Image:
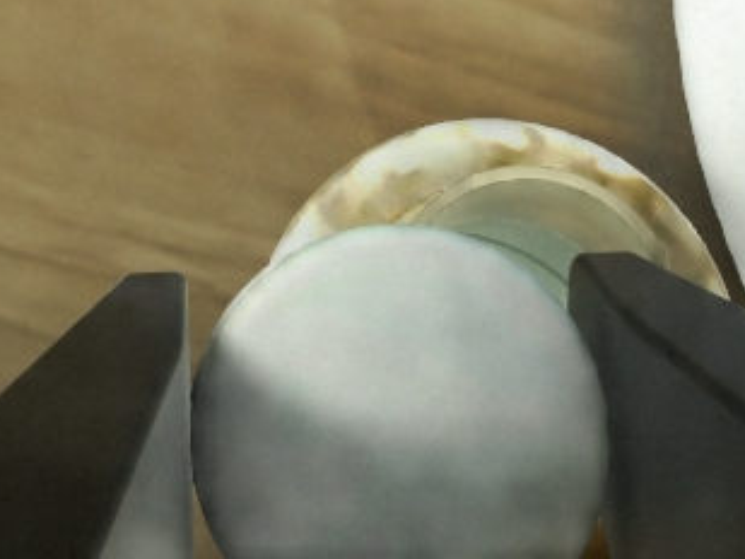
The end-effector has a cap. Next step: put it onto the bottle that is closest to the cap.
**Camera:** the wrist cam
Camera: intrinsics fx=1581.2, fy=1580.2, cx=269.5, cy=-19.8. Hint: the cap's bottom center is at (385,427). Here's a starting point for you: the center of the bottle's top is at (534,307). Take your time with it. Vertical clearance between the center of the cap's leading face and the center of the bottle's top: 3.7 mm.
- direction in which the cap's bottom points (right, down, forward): [-0.02, 0.21, 0.98]
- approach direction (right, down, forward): [0.01, 0.38, 0.93]
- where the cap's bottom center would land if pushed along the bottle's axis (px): (382,433)
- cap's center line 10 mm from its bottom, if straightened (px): (395,409)

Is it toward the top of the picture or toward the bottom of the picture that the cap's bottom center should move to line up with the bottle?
up

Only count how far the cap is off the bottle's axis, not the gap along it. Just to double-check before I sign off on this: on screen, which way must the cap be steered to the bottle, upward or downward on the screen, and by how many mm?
Upward, 9 mm

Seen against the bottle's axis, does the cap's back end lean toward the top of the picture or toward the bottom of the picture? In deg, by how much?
10° down
